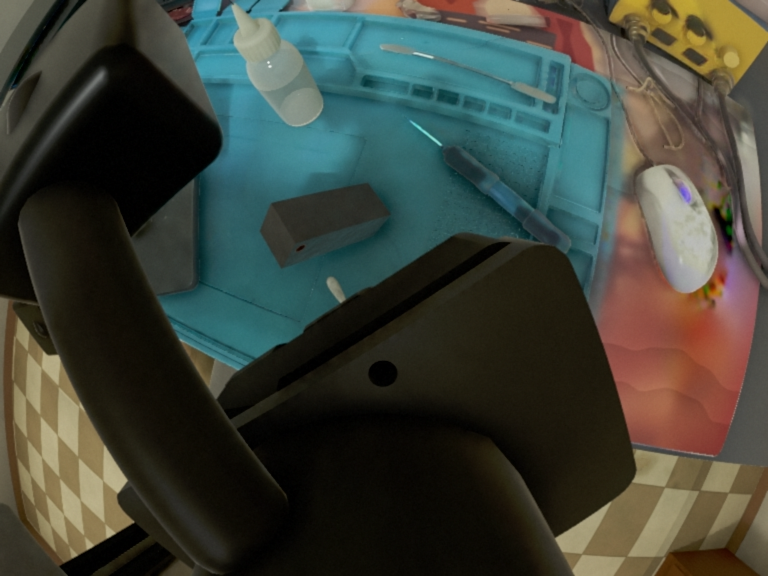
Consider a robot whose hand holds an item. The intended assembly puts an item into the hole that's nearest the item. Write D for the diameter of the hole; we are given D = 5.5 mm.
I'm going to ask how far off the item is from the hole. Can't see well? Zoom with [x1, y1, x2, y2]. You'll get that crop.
[250, 220, 370, 340]
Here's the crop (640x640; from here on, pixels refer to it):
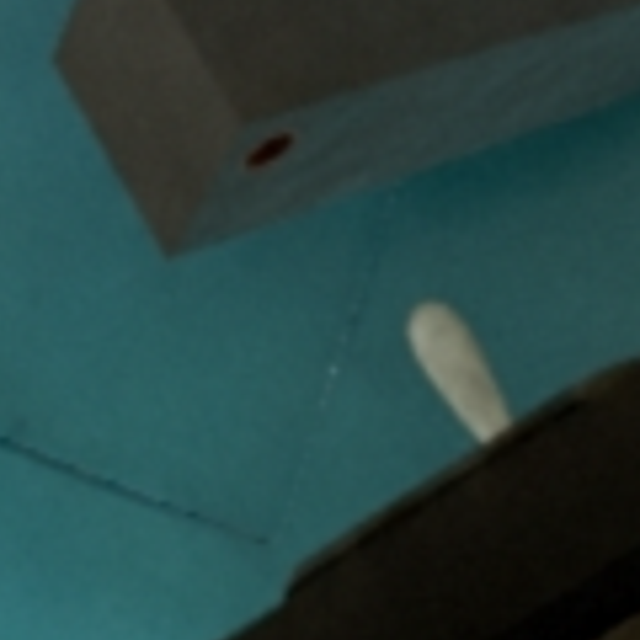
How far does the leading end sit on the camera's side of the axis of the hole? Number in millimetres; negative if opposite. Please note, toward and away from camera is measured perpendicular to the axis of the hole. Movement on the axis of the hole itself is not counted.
12.6
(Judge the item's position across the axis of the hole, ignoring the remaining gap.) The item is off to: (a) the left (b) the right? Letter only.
b
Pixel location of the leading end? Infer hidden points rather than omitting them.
(420, 306)
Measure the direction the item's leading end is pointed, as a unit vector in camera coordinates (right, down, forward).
[-0.53, -0.84, 0.15]
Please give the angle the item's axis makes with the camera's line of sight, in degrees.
75°
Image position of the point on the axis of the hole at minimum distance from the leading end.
(400, 360)
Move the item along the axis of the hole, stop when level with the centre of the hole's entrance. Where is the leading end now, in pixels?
(280, 83)
